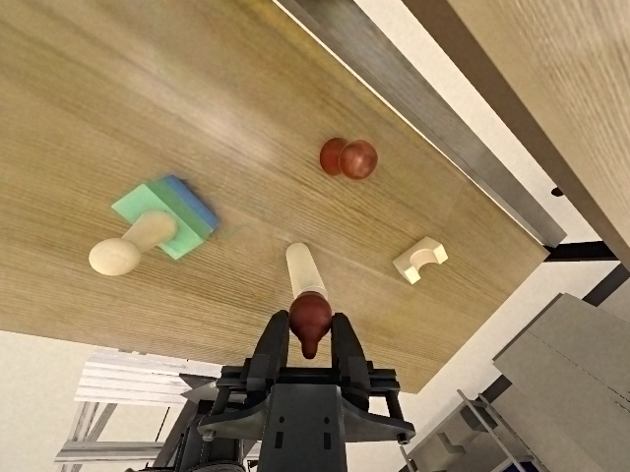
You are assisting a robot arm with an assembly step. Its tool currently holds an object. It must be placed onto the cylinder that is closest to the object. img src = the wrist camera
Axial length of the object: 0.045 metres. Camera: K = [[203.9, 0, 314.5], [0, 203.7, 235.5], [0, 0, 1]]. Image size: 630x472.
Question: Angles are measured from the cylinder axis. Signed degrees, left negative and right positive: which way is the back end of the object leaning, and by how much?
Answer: -12°
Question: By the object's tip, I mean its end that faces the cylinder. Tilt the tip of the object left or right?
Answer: Left
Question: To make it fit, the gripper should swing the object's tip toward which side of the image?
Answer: Left
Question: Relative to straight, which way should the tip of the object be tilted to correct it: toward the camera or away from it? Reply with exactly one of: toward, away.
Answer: toward
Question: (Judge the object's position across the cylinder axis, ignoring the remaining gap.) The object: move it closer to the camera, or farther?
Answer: Farther
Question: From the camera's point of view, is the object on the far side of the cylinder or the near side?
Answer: The near side
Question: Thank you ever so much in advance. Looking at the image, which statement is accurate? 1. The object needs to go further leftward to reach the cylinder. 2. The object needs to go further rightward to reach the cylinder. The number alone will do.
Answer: 2
